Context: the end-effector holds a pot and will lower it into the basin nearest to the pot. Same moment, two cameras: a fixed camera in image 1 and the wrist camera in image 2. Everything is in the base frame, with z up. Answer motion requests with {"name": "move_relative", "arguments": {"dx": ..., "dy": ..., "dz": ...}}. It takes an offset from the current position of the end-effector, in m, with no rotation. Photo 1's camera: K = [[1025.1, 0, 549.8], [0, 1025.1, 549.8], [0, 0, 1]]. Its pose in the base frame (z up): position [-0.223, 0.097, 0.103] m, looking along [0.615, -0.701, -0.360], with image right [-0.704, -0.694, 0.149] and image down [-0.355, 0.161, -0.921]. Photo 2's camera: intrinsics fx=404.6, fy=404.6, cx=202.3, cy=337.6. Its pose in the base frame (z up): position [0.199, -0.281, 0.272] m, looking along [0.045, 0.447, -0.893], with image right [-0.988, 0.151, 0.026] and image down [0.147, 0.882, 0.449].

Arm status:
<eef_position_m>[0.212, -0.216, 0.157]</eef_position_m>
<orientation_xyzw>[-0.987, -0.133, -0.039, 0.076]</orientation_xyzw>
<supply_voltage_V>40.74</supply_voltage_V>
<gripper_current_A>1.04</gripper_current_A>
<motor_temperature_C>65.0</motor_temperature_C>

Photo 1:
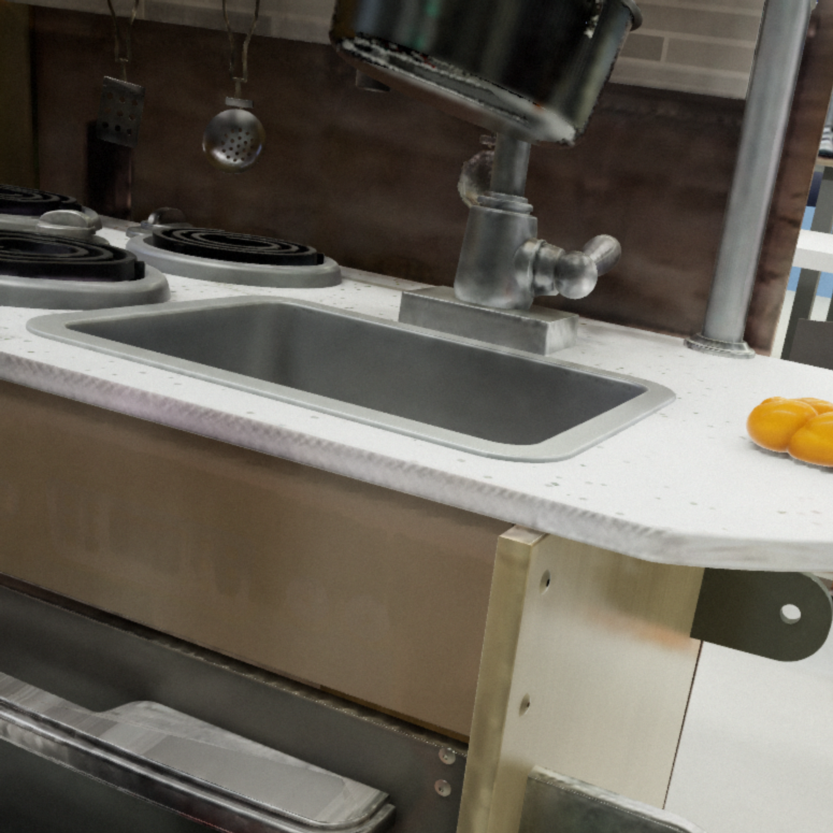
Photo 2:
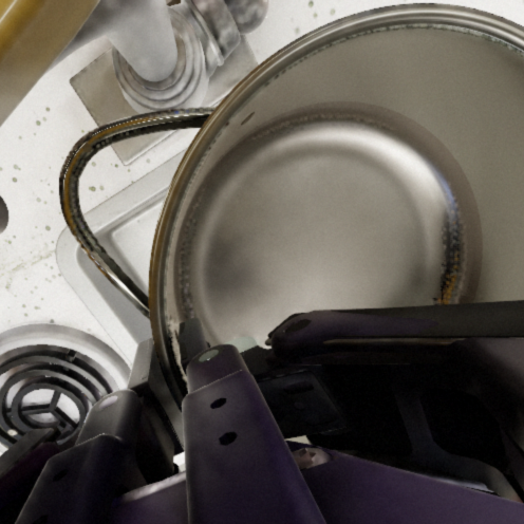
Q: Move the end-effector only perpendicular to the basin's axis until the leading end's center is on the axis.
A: {"name": "move_relative", "arguments": {"dx": 0.000, "dy": 0.031, "dz": 0.000}}
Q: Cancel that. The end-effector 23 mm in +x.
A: {"name": "move_relative", "arguments": {"dx": 0.023, "dy": 0.000, "dz": 0.000}}
